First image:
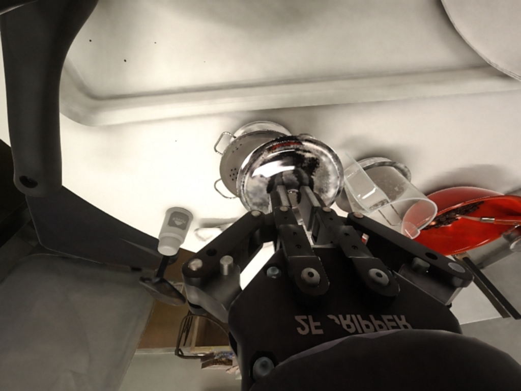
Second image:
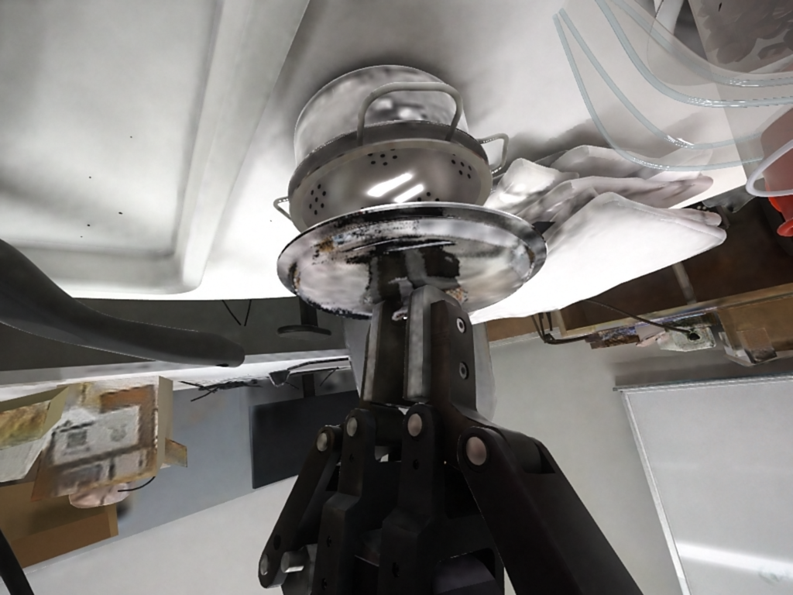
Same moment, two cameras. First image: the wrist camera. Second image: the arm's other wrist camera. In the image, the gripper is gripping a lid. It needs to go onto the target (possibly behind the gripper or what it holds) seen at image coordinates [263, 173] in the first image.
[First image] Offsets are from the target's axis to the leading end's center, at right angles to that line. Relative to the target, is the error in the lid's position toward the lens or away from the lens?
Toward the lens
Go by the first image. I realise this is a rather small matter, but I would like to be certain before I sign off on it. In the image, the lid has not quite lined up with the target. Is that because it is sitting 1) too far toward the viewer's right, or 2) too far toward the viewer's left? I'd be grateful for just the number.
1
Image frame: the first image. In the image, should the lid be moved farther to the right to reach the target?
No
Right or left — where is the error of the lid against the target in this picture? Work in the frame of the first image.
Right
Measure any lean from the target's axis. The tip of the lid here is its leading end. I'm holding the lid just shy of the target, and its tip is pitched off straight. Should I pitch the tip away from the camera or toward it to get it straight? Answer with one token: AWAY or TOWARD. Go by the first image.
TOWARD
